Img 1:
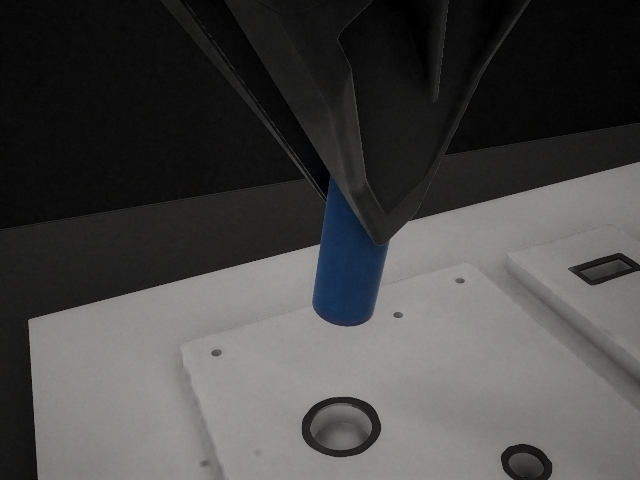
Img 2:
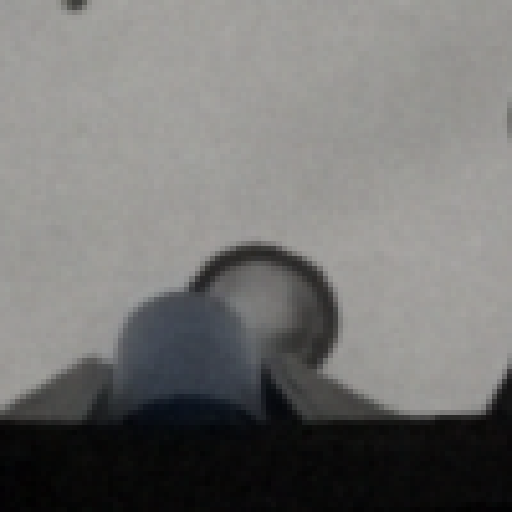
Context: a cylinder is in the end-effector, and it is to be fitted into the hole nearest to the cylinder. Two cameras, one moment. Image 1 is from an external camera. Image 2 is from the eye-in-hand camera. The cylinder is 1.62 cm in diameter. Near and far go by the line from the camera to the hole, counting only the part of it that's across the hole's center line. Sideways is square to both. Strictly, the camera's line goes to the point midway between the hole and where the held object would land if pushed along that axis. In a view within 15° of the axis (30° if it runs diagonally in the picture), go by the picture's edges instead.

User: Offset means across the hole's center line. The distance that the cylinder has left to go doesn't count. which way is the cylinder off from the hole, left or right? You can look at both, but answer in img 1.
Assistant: right
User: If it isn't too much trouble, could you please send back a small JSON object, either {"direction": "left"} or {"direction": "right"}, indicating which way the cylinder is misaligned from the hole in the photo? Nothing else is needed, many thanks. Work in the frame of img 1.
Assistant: {"direction": "right"}
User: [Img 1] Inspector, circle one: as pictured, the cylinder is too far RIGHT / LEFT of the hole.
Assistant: Right
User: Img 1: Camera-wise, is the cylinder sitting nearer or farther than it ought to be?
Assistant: farther
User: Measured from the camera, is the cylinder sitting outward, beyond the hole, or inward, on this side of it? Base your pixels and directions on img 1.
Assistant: Outward
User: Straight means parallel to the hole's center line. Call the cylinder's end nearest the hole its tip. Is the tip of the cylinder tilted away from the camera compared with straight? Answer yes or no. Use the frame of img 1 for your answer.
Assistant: yes
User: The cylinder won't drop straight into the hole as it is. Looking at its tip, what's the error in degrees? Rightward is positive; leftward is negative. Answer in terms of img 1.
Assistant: -9°
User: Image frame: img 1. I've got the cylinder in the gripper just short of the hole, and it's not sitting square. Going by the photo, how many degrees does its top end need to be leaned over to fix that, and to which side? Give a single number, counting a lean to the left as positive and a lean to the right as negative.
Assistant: 9°
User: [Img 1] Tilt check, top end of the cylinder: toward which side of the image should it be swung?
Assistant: Left
